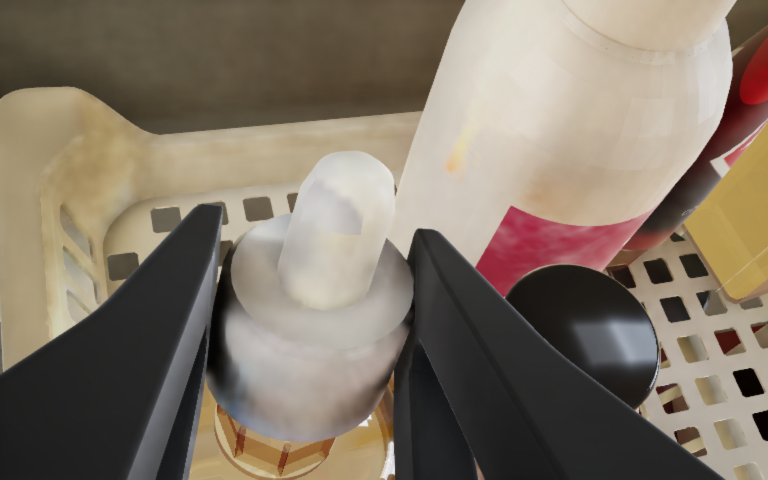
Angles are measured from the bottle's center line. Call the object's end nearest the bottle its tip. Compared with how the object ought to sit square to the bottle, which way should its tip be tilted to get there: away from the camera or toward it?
Away from the camera
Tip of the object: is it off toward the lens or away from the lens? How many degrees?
Toward the lens, 15°
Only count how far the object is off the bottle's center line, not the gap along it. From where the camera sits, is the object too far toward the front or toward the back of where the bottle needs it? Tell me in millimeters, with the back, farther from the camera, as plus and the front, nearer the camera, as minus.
-1.5 mm
